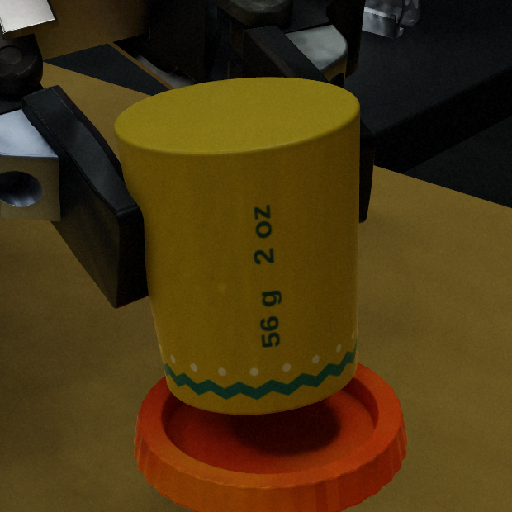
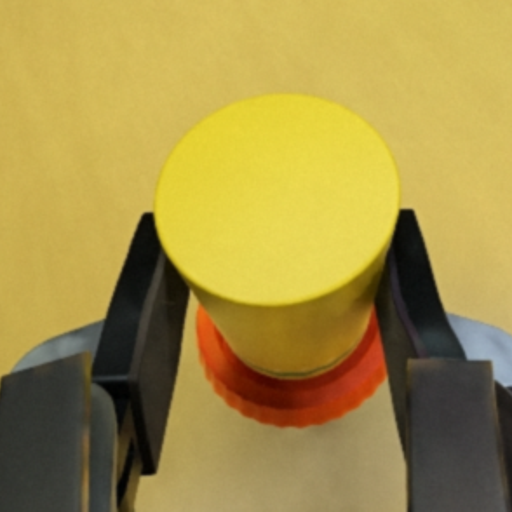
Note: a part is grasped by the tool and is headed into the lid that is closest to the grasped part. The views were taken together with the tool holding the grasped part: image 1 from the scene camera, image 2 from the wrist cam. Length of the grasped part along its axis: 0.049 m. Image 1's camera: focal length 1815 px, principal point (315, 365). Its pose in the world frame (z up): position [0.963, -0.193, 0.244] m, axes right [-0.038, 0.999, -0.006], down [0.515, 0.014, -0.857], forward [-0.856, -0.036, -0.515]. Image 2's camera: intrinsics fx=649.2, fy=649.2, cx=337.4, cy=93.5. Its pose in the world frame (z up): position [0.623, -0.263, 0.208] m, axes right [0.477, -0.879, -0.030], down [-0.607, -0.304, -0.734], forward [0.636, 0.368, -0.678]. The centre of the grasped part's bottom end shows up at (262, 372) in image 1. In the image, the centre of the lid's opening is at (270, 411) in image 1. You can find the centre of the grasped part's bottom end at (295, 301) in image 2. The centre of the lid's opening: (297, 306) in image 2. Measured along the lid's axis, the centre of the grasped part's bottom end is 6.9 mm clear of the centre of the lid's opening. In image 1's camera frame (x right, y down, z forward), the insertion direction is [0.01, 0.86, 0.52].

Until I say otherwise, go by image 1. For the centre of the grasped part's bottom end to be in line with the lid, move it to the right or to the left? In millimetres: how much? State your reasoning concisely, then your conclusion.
Lower end at (262, 372), lid at (270, 411)
Gap along the axis ≈ 6.9 mm
Pushed straight in, it lands at (262, 405)
Its miss has a component of 7.1 px to the left
Scale that way ≈ 5.49 px/mm
Offset = 7.1 / 5.49 = 1.3 mm
Answer: 1.3 mm right
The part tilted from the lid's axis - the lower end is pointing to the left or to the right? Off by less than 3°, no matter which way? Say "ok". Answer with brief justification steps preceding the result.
Lower end at (262, 372)
30 mm back along its center line: (246, 217)
If it were straight, that would be at (258, 223)
The difference has a component of 11.4 px to the left
At about 5.79 px/mm, that's 11.4 / 5.79 = 2.0 mm
Its upper end leans asin(2.0 / 30) = 4° that way, so its lower end points to the right
Answer: Right
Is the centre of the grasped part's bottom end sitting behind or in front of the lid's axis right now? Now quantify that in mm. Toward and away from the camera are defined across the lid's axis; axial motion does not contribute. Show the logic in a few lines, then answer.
Image 1: lower end at (262, 372), lid at (270, 411)
Image 2: lower end at (295, 301), lid at (297, 306)
Let g be the gap along the axis, d the offset away from image 1's camera, and s the offset to the right in image 1
s ≈ -1.3 mm
In image 1 it looks 7.0 mm out along the axis: 0.84 g + 0.54 d = 7.0
In image 2 it looks 1.2 mm out along the axis: 0.49 g - 0.72 d + 0.49 s = 1.2
Solving: g = 6.9 mm, d = 2.2 mm
Answer: 2.2 mm behind
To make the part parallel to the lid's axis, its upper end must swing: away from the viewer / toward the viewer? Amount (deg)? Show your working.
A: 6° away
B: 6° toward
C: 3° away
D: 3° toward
If it were straight, the part would be seen about 59° from end-on
It's seen about 65° from end-on
Its upper end leans 65 - 59 = 6° away from the viewer, so its lower end points toward the viewer
Answer: B
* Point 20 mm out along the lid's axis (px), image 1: (267, 315)
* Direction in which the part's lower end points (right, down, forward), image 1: [0.08, 0.90, 0.42]
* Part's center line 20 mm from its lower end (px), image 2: (289, 262)
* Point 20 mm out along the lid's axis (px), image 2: (290, 259)
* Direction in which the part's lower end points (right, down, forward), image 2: [0.01, 0.64, 0.76]
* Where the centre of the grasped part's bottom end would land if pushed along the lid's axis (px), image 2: (297, 316)
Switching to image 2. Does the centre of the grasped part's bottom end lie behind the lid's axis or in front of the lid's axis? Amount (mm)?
2.6 mm in front
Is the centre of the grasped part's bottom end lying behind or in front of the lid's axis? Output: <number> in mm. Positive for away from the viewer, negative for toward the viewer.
-2.6
